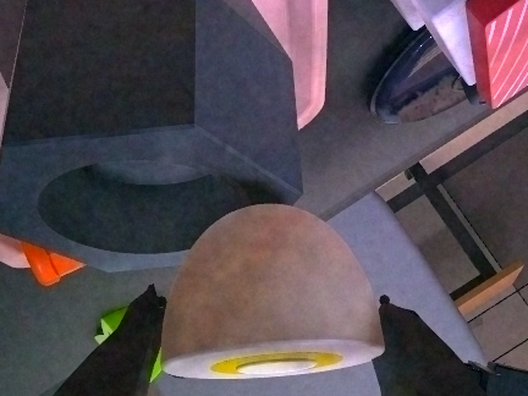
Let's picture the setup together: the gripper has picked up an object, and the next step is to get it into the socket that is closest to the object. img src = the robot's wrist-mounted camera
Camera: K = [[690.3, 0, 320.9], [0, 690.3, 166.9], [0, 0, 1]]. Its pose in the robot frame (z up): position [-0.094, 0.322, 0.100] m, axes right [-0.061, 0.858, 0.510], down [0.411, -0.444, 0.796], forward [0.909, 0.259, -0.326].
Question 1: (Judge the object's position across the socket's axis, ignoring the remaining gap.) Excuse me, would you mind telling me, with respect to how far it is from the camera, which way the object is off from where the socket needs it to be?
Too near the camera

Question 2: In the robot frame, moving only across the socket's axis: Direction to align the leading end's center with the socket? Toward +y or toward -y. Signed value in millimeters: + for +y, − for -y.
-21.9

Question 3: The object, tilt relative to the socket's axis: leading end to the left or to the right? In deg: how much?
Left, 1°

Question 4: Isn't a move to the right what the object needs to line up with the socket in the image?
No

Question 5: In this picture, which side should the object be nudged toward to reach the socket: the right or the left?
It should be nudged toward the left.

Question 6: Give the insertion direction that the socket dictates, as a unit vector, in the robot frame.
[0.12, 0.44, -0.89]

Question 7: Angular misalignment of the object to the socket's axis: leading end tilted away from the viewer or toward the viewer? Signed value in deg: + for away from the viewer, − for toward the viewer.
-8

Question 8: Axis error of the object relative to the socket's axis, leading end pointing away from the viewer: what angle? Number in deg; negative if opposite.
-8

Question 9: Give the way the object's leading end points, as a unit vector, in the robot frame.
[-0.01, 0.44, -0.90]
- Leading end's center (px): [265, 209]
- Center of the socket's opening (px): [143, 212]
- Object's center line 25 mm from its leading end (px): [272, 341]
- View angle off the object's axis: 70°
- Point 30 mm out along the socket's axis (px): [135, 364]
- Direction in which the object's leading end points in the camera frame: [-0.08, -0.92, 0.39]
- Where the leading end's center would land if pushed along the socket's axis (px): [264, 194]
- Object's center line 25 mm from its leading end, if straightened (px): [271, 336]
